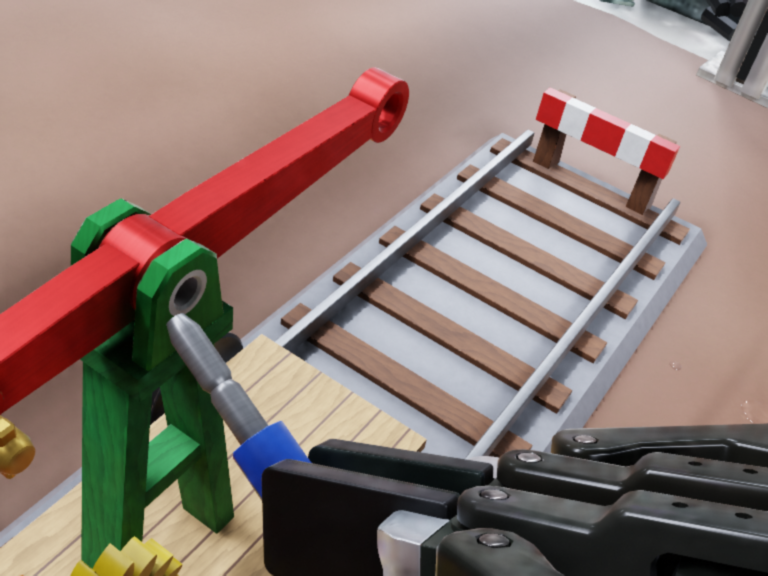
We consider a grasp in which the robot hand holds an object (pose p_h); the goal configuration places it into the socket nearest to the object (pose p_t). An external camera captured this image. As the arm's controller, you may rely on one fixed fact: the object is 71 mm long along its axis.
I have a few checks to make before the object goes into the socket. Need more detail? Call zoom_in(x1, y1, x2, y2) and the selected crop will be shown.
zoom_in(50, 180, 320, 450)
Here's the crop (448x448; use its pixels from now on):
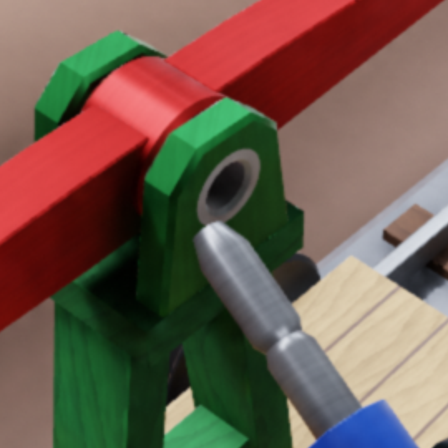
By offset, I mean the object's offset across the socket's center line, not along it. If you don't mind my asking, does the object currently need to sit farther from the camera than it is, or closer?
farther
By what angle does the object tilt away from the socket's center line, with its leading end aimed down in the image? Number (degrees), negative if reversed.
-21
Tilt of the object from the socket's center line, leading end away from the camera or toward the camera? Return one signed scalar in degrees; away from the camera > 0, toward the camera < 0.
-10
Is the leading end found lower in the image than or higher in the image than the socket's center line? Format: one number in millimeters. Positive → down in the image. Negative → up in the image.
6
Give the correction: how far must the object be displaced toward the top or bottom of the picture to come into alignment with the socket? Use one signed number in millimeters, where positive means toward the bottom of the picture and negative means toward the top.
-6 mm
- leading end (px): (208, 231)
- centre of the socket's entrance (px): (228, 187)
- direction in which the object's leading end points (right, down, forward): [-0.59, -0.78, 0.21]
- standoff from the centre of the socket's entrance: 5 mm
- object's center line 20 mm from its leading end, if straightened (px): (325, 309)
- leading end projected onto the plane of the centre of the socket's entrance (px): (182, 214)
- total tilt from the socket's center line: 23 degrees
